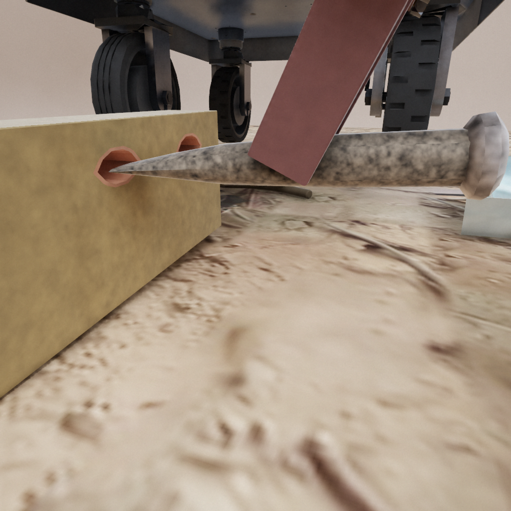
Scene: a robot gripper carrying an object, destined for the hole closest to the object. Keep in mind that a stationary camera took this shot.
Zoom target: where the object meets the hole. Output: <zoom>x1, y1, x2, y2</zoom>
<zoom>30, 0, 330, 300</zoom>
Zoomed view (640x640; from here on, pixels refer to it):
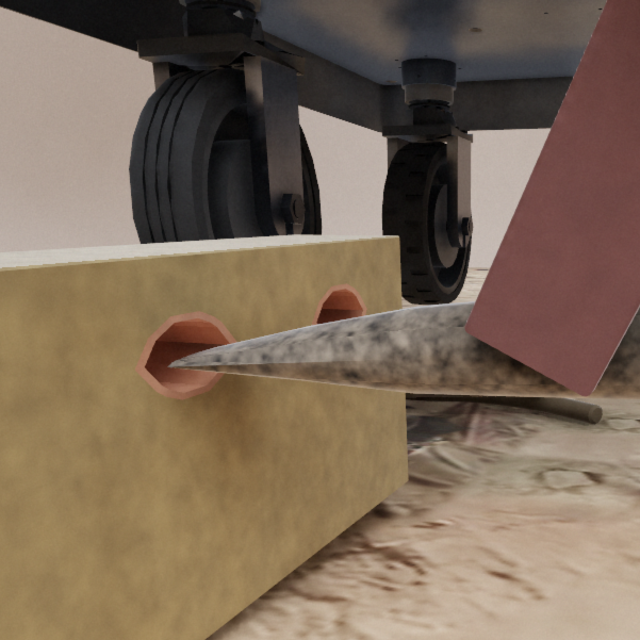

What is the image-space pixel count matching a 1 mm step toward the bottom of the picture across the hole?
5.5

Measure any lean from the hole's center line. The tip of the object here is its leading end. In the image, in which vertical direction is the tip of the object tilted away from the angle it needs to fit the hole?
Down

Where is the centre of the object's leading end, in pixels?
(204, 355)

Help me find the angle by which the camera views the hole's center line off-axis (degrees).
53.6

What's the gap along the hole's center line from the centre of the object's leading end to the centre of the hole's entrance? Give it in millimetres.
3.1 mm

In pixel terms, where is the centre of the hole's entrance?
(190, 355)

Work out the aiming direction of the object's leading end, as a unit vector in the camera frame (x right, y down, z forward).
[-0.97, -0.03, 0.25]

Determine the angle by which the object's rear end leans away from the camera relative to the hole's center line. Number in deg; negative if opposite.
2.5

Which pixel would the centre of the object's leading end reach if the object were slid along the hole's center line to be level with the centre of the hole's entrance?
(190, 354)
